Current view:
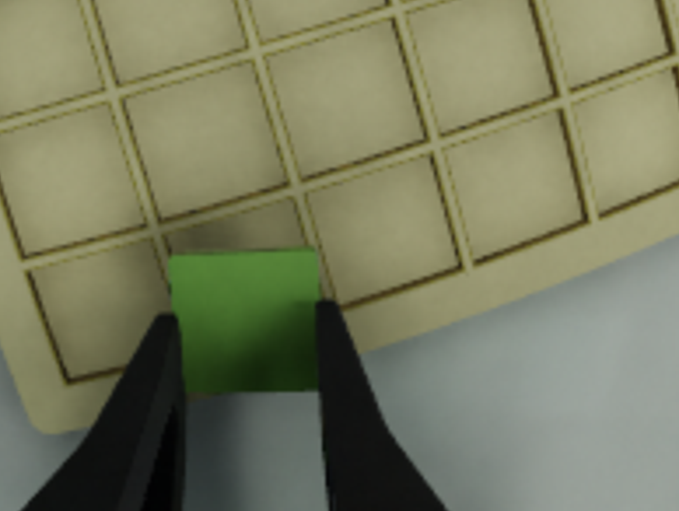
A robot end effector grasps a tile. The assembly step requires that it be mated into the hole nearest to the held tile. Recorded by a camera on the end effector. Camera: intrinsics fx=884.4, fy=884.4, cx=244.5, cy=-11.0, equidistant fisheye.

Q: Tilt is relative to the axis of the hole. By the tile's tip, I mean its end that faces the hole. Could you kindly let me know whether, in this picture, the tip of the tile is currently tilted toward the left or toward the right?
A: The tip is tilted toward the right.

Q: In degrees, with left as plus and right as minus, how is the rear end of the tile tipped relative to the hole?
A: +10°

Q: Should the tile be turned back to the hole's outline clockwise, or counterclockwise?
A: counterclockwise
